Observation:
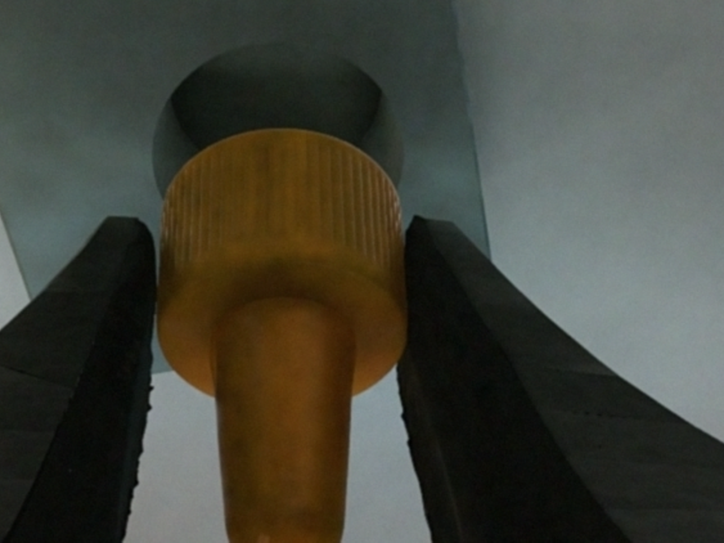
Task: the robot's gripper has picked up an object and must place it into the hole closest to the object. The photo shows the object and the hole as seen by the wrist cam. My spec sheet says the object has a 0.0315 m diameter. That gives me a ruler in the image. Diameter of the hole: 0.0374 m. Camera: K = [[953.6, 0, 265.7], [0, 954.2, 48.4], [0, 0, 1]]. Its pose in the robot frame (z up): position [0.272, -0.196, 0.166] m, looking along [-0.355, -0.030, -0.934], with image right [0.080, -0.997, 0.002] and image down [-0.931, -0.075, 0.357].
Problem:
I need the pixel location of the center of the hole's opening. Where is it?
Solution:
[277, 159]

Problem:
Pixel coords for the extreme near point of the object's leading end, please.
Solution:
[278, 125]

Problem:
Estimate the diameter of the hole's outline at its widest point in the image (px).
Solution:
251 px

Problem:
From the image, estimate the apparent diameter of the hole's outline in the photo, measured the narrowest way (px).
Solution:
223 px

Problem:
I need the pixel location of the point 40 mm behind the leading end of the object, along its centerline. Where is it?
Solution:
[284, 511]

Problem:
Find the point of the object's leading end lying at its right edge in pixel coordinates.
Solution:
[399, 213]

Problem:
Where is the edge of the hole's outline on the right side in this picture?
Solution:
[403, 155]

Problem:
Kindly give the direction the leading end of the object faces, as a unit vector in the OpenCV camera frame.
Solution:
[0.00, -0.59, 0.81]

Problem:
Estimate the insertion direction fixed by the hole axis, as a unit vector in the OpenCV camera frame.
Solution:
[0.00, -0.36, 0.93]

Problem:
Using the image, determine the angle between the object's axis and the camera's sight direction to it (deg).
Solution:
46 deg

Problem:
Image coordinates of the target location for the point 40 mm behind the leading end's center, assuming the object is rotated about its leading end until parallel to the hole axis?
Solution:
[288, 438]

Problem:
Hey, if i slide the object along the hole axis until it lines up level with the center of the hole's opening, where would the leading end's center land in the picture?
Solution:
[279, 159]

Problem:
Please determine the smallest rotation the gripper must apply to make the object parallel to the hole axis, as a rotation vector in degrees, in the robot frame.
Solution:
[-1, 15, 0]

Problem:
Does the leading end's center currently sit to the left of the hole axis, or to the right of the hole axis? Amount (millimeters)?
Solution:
0 mm

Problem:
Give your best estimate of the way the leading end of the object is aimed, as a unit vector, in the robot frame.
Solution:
[0.26, 0.02, -0.96]

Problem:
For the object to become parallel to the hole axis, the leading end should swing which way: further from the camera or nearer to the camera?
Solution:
further

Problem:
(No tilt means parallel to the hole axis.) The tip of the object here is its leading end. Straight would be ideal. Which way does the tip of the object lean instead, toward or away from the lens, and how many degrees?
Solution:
Toward the lens, 15°

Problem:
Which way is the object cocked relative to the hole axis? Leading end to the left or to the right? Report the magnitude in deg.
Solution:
right, 1 deg

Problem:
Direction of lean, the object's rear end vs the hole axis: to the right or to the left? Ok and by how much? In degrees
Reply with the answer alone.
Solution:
left, 1 deg

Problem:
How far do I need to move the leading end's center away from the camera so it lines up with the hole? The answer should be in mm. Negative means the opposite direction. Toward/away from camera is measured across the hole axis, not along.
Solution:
0

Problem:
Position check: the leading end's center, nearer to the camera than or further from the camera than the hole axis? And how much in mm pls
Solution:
0 mm
